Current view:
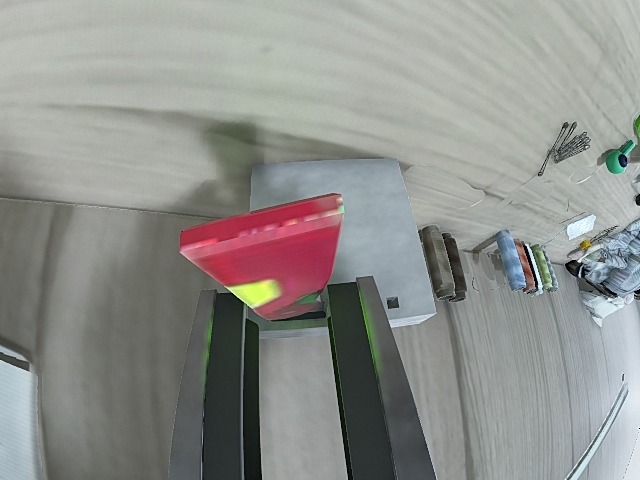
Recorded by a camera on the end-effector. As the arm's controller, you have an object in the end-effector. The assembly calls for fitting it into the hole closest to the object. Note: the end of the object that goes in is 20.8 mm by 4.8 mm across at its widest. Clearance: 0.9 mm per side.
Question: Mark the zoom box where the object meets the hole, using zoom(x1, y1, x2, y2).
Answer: zoom(220, 190, 380, 350)
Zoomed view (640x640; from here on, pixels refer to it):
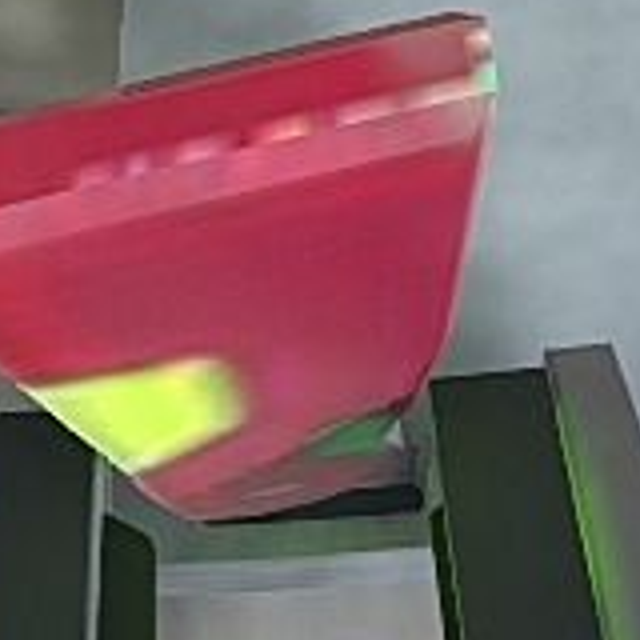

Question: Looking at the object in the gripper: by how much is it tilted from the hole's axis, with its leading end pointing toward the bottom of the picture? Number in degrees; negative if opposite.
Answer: -3

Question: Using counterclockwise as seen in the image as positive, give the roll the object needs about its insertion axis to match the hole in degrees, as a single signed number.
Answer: -11

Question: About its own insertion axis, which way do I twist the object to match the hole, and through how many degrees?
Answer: Clockwise, through 11 degrees.
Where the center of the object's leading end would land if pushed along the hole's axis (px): (292, 491)

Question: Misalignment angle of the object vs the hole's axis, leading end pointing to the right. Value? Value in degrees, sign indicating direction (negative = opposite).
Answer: 0

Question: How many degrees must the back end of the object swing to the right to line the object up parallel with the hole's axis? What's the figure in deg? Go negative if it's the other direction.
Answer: 0
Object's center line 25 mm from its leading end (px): (265, 425)
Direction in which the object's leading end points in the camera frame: [-0.02, 0.39, 0.92]

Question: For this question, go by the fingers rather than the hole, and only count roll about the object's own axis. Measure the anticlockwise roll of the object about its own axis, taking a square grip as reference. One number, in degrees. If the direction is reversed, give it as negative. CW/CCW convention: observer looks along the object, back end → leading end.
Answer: +10
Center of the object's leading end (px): (289, 483)
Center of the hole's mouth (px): (314, 486)
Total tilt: 3°
